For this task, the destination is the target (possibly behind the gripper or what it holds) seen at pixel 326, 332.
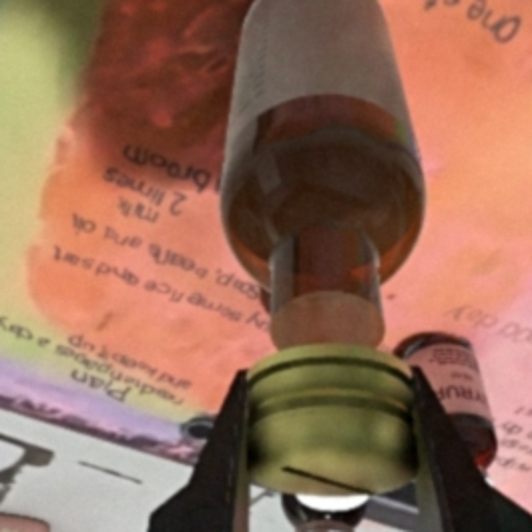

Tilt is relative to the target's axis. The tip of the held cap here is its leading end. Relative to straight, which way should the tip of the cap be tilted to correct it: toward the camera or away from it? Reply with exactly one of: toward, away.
away
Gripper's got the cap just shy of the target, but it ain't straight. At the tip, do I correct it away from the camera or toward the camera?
Away
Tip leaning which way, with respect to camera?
Toward the camera.
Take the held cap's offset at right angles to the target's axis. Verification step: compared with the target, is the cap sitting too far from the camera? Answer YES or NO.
YES
